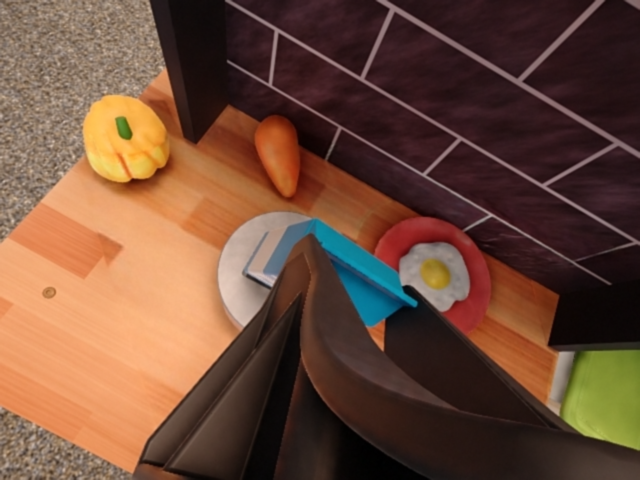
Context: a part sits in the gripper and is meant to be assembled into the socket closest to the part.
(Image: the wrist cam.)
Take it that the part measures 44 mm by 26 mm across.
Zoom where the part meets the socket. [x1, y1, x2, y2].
[170, 120, 460, 410]
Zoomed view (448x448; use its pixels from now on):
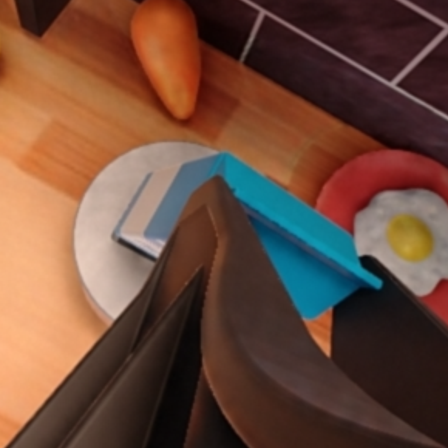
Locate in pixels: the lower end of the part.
(180, 231)
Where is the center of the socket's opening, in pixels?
(179, 235)
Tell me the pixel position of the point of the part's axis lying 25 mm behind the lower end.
(204, 233)
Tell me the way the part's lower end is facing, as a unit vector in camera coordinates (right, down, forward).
[-0.39, 0.05, 0.92]
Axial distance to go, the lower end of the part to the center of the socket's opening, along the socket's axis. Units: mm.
Can't tell exactly when looking along the axis: about 0 to 11 mm. A side view would help.
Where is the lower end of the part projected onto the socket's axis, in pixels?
(181, 230)
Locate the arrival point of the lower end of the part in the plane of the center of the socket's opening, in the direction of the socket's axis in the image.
(177, 236)
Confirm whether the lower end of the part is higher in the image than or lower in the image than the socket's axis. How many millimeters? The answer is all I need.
0.3 mm lower
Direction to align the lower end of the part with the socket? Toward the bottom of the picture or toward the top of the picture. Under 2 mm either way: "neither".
neither
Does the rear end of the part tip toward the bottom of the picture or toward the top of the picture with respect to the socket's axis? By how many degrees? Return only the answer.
13° down
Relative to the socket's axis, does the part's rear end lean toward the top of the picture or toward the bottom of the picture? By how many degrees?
13° down
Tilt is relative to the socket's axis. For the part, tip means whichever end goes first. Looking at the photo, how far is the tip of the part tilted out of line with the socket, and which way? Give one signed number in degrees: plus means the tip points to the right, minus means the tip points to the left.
-11°
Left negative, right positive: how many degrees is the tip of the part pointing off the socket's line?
-11°
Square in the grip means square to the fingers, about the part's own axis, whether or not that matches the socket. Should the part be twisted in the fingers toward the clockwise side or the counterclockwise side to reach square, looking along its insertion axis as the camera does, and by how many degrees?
the counterclockwise side, 5 degrees
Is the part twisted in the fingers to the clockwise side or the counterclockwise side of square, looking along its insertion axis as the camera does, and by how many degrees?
the clockwise side, 5 degrees
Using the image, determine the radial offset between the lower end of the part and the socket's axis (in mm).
0.5
